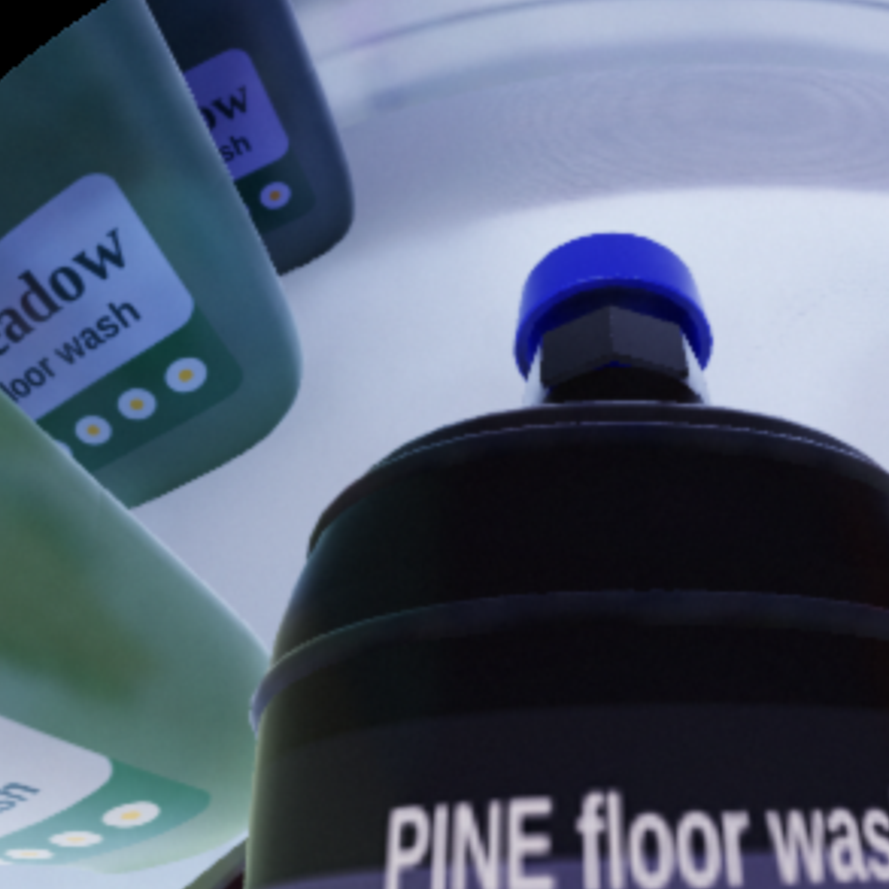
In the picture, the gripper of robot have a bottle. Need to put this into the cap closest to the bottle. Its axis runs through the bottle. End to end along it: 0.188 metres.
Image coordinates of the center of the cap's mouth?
(613, 352)

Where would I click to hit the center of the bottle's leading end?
(614, 379)

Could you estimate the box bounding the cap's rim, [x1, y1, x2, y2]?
[526, 286, 700, 408]

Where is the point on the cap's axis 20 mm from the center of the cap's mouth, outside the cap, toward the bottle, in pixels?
(620, 435)

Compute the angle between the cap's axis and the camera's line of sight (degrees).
41 degrees

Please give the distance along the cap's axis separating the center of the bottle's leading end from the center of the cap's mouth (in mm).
11 mm

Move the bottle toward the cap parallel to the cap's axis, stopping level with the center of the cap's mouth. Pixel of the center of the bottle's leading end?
(610, 337)

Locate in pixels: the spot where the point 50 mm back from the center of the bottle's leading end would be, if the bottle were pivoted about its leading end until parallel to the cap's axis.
(637, 673)

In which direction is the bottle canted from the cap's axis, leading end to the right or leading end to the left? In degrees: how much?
right, 1 degree

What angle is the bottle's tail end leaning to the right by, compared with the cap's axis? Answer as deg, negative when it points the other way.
-1

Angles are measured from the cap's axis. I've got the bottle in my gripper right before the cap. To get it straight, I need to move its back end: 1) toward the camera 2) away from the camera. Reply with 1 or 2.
2

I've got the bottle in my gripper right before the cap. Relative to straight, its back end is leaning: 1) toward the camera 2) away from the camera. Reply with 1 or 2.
1

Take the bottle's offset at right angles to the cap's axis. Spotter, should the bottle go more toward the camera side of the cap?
No

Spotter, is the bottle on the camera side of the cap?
Yes
